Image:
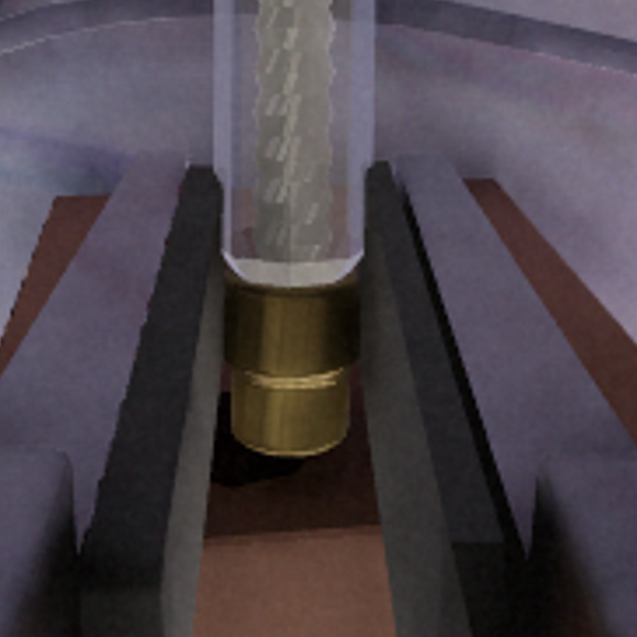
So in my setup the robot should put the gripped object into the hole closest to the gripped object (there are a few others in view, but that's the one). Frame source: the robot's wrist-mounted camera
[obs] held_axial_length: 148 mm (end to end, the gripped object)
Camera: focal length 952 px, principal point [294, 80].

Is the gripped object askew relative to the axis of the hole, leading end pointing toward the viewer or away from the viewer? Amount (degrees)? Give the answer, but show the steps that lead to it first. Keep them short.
If it were straight, the gripped object would be seen about 55° from end-on
It's seen about 65° from end-on
Its rear end leans 65 - 55 = 10° away from the viewer, so its leading end points toward the viewer
So: 10° toward
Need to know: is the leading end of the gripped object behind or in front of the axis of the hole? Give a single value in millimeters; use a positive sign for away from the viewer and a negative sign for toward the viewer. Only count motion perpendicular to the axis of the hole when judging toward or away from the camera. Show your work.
Leading end at [289, 438], hole at [241, 433]
Gap along the axis ≈ 2.8 mm
Pushed straight in, it lands at [289, 469]
Its miss has a component of 37.0 px toward the viewer
Scale that way ≈ 7.73 px/mm
Offset = 37.0 / 7.73 = 4.8 mm
So: -4.8
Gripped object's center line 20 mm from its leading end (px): [292, 185]
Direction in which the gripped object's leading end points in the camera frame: [-0.01, 1.00, 0.07]
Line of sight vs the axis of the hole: 55°
